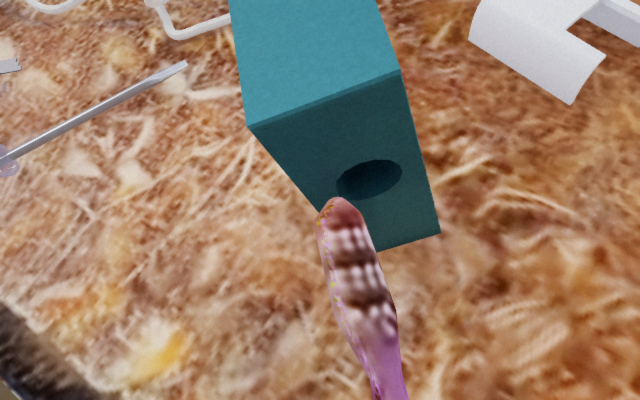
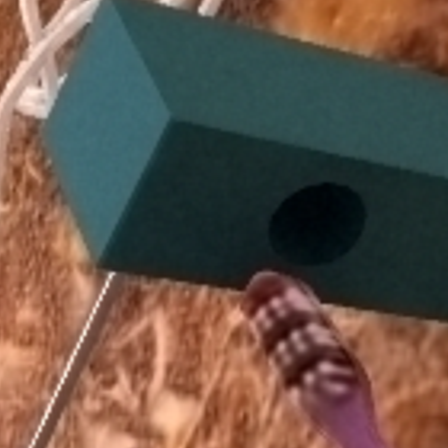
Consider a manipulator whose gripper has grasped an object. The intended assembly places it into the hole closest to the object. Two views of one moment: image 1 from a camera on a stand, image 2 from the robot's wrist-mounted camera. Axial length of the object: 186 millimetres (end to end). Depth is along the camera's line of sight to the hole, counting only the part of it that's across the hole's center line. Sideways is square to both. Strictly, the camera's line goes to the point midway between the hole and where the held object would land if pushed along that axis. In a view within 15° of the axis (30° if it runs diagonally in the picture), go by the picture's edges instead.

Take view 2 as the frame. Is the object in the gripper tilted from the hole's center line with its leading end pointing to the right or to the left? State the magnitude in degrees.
1 degree left
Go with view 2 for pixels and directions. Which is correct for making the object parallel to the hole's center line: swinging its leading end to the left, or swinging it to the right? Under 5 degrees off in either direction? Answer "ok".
ok
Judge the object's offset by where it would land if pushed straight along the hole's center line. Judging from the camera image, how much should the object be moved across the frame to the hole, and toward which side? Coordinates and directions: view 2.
12.1 mm toward the right
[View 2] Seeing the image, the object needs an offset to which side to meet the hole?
The right
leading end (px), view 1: (334, 204)
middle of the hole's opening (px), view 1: (367, 181)
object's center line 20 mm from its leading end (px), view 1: (354, 285)
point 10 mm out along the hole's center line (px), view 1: (376, 215)
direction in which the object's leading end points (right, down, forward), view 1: [-0.20, -0.86, 0.46]
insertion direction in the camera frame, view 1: [-0.19, -0.86, 0.47]
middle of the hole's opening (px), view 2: (317, 226)
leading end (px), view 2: (268, 284)
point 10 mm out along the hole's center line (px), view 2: (338, 263)
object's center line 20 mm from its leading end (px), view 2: (312, 364)
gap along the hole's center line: 8.3 mm
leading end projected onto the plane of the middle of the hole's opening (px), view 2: (251, 253)
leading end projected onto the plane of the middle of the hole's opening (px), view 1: (327, 174)
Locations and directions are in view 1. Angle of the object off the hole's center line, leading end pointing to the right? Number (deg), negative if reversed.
-1
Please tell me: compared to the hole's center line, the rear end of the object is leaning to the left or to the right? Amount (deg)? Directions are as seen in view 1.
1 degree right
